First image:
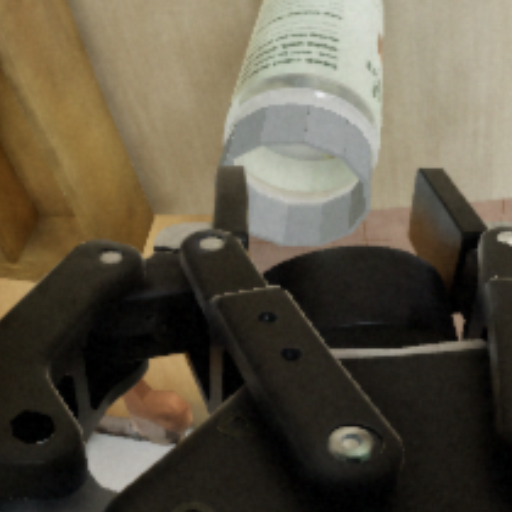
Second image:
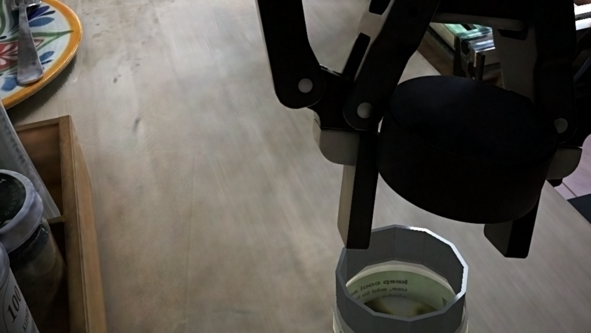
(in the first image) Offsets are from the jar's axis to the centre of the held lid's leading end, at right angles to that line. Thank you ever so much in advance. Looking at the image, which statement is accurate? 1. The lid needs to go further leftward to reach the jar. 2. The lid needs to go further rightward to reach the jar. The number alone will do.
1
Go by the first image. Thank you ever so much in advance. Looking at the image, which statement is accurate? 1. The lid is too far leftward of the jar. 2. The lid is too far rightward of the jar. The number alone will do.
2
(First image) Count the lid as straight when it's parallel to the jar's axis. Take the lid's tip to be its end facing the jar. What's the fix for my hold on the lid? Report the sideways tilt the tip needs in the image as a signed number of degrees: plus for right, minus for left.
10°
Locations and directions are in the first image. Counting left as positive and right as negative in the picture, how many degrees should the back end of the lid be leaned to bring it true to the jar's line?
10°
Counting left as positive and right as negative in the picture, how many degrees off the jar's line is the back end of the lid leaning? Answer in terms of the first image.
-10°
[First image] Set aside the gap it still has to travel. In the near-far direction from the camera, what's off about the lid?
It's too near the camera.
